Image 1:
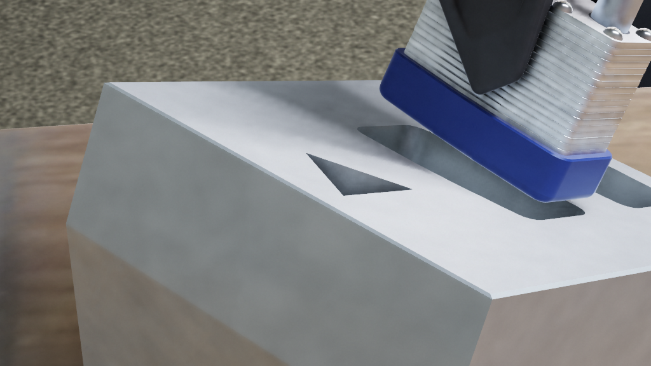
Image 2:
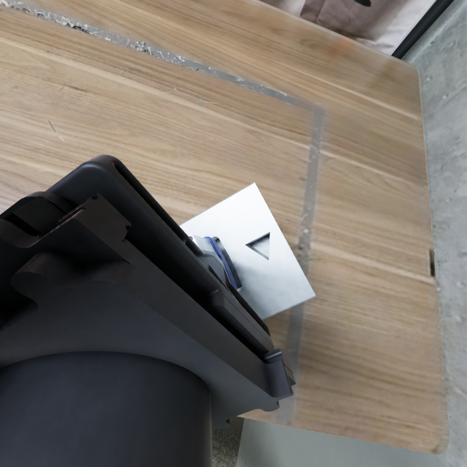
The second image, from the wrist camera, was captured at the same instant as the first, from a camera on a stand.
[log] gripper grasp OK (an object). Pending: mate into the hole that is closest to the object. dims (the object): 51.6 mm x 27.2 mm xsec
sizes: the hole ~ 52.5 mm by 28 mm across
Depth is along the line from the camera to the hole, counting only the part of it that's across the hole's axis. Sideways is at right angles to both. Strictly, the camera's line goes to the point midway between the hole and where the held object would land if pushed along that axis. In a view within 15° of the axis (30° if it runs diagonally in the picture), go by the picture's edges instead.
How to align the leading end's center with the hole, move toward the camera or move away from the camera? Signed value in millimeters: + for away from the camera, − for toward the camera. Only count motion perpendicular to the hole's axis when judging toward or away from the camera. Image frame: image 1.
-1.4
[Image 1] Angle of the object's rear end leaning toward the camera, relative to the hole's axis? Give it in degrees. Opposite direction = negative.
3
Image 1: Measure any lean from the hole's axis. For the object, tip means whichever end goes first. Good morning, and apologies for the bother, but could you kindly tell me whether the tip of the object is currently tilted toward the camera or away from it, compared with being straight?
Away
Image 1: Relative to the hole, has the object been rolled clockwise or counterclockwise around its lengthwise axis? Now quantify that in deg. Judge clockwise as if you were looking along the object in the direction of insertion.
Counterclockwise, 1°
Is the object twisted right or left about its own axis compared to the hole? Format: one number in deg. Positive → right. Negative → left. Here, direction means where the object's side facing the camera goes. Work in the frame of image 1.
1
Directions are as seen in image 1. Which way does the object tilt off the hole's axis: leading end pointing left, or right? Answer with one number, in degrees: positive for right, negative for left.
-6
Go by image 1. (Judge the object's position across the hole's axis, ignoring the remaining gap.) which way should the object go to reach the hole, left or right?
left
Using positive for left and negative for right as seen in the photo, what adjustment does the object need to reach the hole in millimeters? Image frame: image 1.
+1.0 mm
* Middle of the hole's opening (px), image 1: (469, 170)
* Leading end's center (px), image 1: (482, 146)
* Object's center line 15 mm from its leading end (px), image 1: (509, 88)
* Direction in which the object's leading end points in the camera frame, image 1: [-0.38, 0.86, 0.34]
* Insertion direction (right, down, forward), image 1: [-0.29, 0.92, 0.28]
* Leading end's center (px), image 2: (213, 269)
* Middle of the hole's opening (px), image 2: (217, 267)
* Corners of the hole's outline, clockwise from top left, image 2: (192, 248), (218, 234), (245, 288), (217, 301)
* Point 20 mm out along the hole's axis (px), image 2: (210, 270)
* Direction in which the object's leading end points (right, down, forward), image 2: [0.28, 0.14, 0.95]
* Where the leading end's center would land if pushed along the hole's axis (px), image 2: (216, 268)
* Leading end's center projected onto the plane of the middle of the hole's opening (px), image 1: (474, 170)
